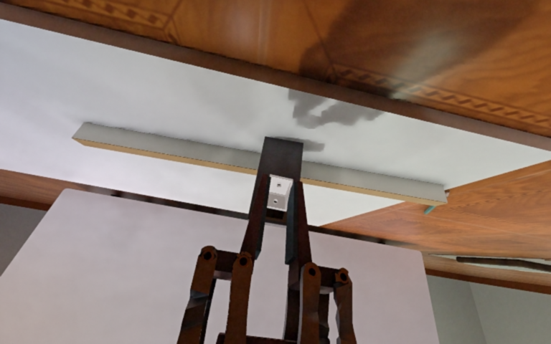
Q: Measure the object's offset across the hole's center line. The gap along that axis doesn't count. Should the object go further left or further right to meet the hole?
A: right
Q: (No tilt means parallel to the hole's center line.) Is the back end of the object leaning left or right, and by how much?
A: Right, 9°
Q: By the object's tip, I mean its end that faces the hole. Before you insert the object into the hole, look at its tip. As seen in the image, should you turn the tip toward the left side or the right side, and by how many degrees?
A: The right side, 9 degrees
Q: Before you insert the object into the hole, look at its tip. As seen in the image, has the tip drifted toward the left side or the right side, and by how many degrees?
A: The left side, 9 degrees
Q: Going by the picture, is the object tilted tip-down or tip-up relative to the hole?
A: tip-down
